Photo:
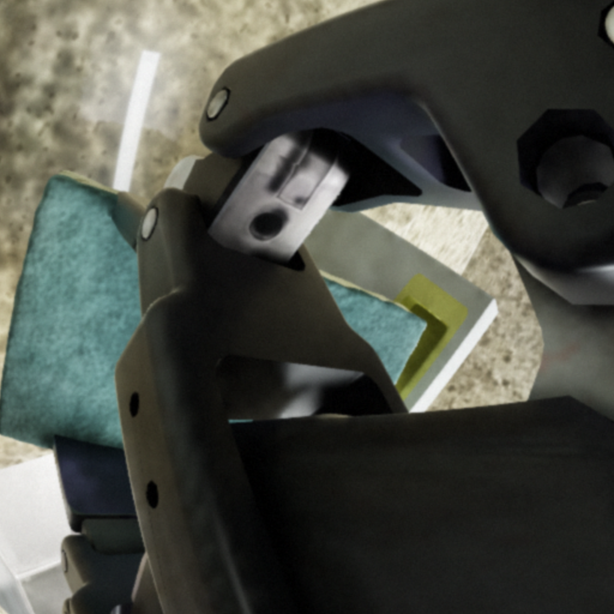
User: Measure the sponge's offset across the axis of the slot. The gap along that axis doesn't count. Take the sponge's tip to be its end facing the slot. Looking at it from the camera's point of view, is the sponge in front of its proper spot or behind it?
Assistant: front
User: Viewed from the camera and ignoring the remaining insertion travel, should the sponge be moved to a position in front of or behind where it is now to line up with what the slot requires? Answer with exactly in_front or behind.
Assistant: behind
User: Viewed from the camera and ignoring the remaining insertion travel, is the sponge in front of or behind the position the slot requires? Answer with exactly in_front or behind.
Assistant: in_front
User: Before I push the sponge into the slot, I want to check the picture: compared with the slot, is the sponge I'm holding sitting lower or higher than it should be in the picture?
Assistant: lower
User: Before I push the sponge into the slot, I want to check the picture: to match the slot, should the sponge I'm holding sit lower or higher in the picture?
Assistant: higher
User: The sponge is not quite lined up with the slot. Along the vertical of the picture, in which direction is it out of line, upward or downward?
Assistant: Downward
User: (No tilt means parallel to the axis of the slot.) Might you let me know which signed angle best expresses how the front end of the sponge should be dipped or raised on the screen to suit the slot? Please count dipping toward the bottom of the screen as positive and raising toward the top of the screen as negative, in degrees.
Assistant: -7.3°
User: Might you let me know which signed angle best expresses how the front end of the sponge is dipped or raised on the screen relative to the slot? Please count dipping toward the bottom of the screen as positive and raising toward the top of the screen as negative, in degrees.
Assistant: +7.3°
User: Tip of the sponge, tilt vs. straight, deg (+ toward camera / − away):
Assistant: 31.8°
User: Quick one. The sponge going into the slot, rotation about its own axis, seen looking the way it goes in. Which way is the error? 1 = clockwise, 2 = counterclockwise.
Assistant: 2
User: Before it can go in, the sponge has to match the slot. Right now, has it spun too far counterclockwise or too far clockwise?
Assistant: counterclockwise
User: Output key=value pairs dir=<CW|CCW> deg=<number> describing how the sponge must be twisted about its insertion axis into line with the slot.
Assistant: dir=CW deg=8.1
